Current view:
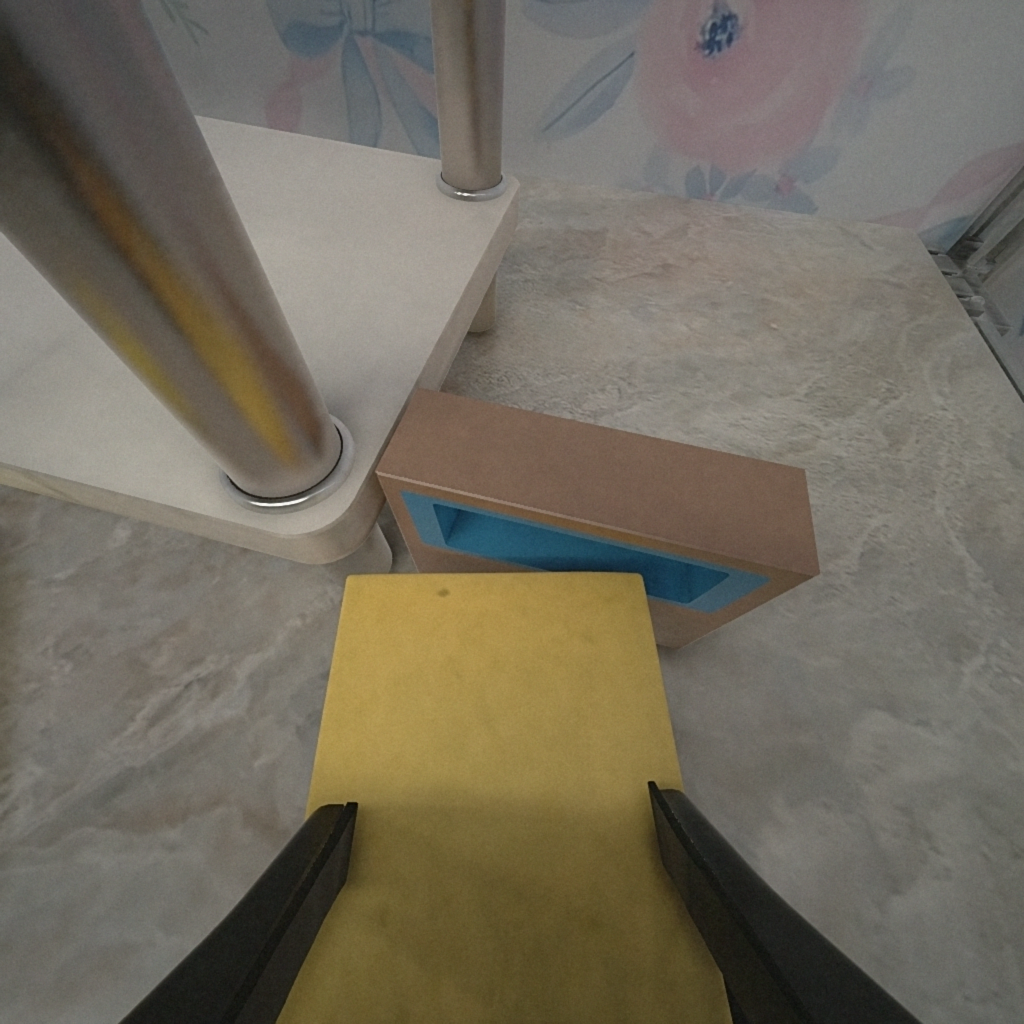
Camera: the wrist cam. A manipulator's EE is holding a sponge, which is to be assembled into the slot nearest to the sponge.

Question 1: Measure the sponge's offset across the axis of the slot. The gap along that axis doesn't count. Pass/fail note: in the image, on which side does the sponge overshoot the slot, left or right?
Left
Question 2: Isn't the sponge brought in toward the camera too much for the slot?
No
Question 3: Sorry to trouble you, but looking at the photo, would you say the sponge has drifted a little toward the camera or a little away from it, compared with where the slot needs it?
away
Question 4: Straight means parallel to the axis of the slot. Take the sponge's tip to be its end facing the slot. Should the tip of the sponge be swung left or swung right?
It should be swung right.
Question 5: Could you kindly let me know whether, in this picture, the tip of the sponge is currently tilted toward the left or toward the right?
The tip is tilted toward the left.
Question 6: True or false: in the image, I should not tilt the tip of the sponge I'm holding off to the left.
True
